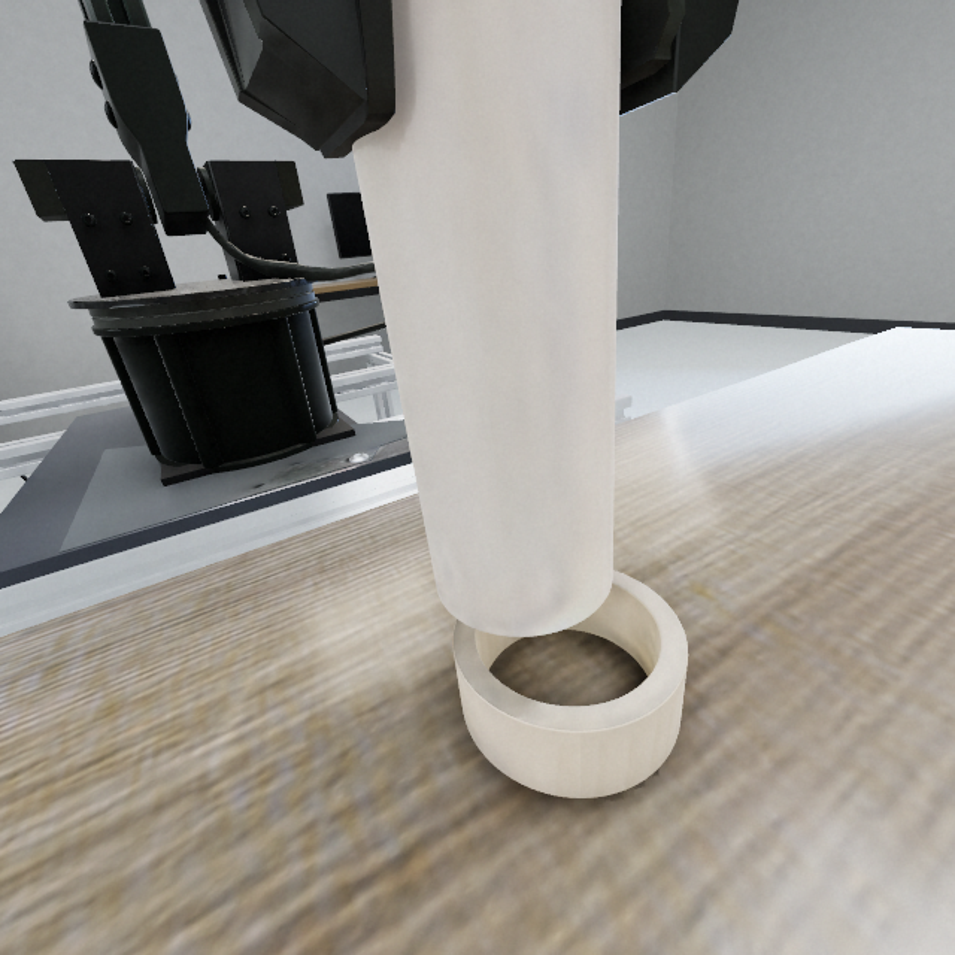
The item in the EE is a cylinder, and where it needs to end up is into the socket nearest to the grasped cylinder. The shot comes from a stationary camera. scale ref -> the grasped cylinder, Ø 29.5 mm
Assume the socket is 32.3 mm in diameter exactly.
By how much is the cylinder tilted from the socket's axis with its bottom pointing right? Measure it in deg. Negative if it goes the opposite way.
1

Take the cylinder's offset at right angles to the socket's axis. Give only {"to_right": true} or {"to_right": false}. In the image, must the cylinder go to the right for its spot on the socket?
{"to_right": true}

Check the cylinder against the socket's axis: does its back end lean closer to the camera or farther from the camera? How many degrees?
closer, 1 deg

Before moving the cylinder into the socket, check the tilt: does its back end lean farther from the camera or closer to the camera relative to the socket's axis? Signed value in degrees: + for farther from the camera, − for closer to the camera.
-1
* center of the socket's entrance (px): [564, 627]
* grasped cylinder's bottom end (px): [522, 573]
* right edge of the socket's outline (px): [658, 626]
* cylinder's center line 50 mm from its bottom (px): [493, 251]
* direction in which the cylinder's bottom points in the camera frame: [0.11, 0.89, 0.44]
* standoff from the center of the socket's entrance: 13 mm
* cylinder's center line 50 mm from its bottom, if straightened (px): [499, 250]
